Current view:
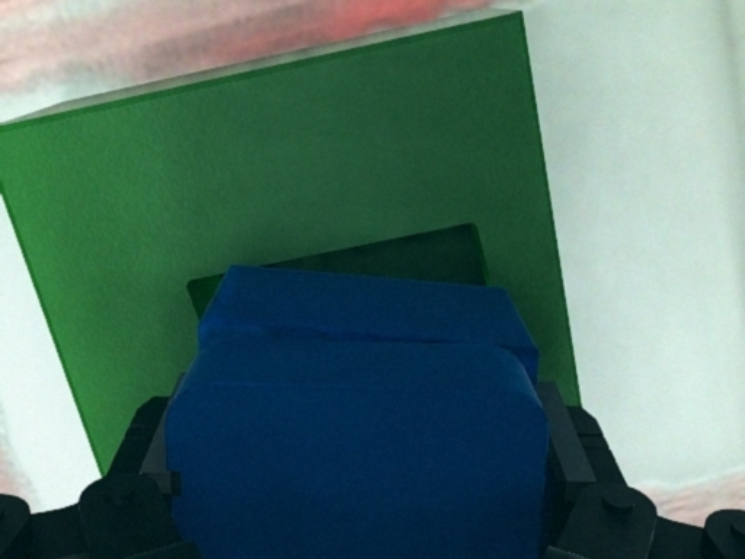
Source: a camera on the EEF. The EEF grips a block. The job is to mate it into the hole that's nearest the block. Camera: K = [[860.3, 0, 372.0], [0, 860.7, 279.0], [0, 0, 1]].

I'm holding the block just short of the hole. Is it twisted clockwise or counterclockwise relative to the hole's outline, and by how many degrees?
Clockwise, 17.3 degrees.
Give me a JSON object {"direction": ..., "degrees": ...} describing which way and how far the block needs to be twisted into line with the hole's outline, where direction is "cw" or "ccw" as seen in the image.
{"direction": "ccw", "degrees": 17.3}
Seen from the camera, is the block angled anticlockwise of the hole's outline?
No
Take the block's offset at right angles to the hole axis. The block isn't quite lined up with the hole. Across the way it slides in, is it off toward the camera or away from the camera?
away
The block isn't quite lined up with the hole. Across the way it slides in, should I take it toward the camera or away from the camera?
toward
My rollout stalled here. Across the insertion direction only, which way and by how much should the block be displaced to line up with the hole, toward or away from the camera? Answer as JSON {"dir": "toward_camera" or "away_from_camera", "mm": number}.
{"dir": "toward_camera", "mm": 4}
